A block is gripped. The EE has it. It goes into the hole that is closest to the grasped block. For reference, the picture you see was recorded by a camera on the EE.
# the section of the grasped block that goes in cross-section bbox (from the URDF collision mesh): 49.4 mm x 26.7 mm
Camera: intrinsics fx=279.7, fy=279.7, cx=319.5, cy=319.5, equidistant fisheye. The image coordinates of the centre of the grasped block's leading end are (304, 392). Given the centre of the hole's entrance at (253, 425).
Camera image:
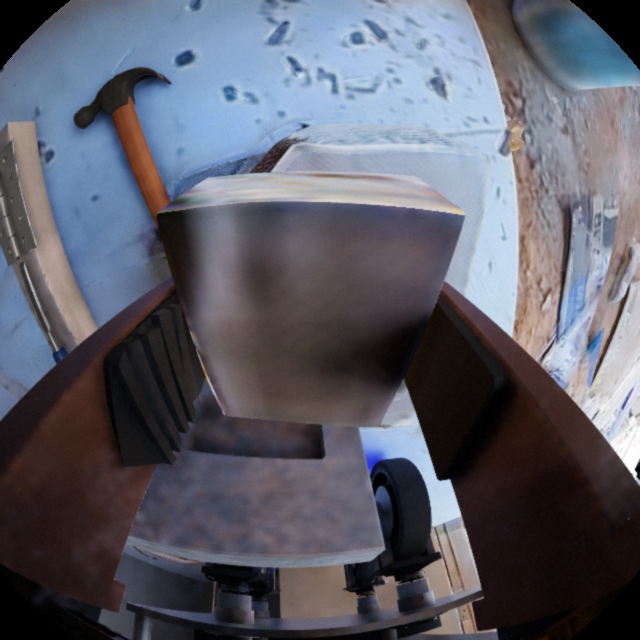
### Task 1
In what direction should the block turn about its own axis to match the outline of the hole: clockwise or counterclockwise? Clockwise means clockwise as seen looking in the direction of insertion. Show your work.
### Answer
Across its leading end, its midline runs from (233, 388) to (376, 394)
Matched to the hole, that would run from (232, 393) to (375, 389)
So it's rolled about 4° clockwise
Final answer: Counterclockwise

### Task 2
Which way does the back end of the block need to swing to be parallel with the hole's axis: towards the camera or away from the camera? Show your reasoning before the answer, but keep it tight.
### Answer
If it were straight, the block would be seen about 45° from end-on
It's seen about 34° from end-on
Its back end leans 45 - 34 = 11° towards the camera, so its leading end points away from the camera
Final answer: Away

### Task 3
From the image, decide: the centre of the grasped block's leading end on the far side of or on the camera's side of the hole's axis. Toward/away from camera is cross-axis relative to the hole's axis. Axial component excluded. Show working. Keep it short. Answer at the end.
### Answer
Leading end at (304, 392), hole at (253, 425)
Gap along the axis ≈ 22.9 mm
Pushed straight in, it lands at (302, 433)
Its miss has a component of 10.1 px towards the camera
Scale that way ≈ 1.99 px/mm
Offset = 10.1 / 1.99 = 5.1 mm
Final answer: Camera's side
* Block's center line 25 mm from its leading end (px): (305, 340)
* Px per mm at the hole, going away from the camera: 1.9
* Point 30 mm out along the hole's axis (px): (245, 369)
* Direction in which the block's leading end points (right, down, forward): [-0.05, 0.75, 0.66]
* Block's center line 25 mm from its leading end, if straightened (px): (307, 329)
